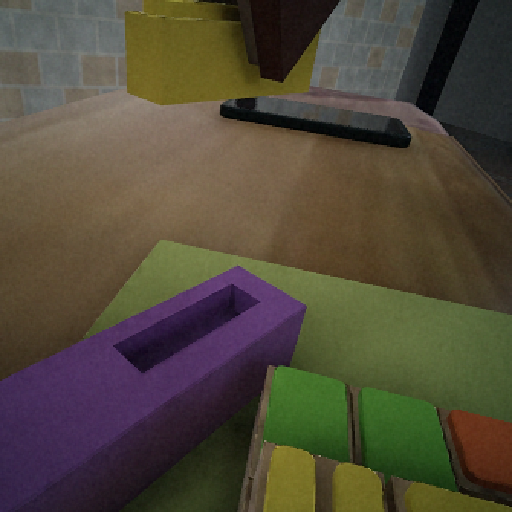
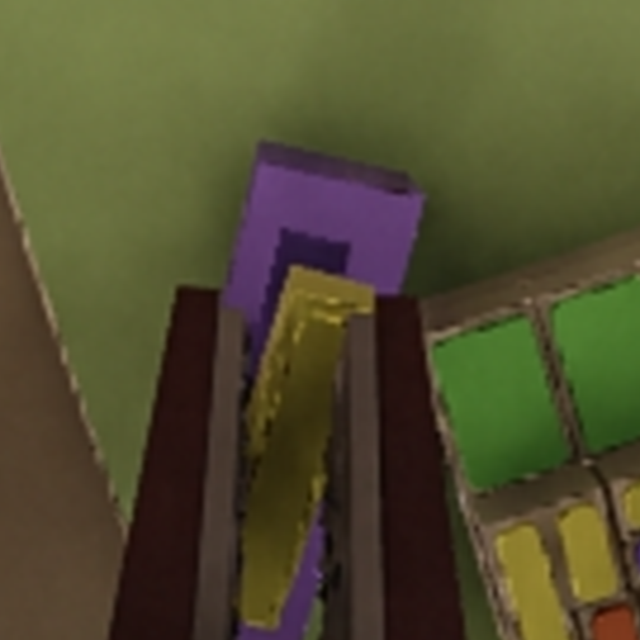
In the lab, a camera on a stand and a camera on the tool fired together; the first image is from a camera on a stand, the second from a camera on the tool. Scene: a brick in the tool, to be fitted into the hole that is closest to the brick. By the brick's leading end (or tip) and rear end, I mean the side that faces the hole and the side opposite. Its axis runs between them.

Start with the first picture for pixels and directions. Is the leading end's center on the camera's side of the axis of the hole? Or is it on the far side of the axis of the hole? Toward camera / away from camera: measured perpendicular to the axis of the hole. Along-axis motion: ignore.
far side
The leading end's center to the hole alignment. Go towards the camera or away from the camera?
towards
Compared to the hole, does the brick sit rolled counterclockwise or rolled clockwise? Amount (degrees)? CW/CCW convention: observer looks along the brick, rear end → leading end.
clockwise, 3°
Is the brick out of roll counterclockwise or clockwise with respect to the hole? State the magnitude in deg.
clockwise, 3°
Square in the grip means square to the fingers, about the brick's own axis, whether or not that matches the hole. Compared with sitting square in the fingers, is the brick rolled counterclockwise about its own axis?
no
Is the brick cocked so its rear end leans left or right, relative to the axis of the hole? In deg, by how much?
left, 1°
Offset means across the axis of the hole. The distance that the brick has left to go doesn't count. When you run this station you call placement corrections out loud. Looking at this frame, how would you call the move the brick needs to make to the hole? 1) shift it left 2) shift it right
1
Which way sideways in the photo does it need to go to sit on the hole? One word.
left
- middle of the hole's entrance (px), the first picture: (194, 321)
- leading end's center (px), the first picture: (228, 92)
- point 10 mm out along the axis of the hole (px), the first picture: (198, 281)
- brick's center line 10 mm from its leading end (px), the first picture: (236, 17)
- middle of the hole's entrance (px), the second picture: (285, 361)
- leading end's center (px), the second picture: (283, 432)
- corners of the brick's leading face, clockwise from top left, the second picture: (291, 264), (373, 286), (275, 586), (197, 565)
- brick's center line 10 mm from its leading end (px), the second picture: (284, 471)
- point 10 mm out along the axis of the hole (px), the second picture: (286, 384)
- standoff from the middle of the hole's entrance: 42.9 mm
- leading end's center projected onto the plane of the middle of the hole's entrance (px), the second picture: (278, 320)
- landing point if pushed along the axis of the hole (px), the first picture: (204, 307)
